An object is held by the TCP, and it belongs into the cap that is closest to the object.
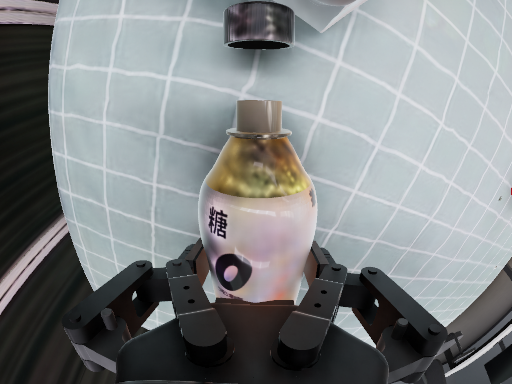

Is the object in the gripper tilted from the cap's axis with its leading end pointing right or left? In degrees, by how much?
0°

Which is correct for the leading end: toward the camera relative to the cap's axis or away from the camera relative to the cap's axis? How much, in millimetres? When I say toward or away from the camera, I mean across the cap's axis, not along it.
Hard to tell from this view: somewhere between 1.0 mm toward and 13.0 mm away. I'd look again from closer, or from another side.

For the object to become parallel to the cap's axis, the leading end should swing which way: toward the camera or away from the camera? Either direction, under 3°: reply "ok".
toward

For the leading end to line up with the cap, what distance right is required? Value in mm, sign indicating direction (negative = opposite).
-0.4

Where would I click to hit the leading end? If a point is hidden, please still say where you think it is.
(259, 100)

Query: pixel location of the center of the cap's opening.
(258, 45)

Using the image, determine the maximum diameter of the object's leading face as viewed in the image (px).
46

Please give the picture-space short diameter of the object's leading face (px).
1

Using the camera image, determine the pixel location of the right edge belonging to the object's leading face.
(282, 100)

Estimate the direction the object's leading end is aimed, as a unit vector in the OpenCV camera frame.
[0.00, -0.92, -0.39]

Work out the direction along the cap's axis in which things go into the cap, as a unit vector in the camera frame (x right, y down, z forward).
[0.00, -0.87, -0.49]

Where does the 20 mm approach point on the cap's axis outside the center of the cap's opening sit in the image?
(258, 87)

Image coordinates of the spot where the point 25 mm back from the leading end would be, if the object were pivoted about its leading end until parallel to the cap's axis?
(258, 149)

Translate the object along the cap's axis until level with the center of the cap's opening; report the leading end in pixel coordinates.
(259, 46)
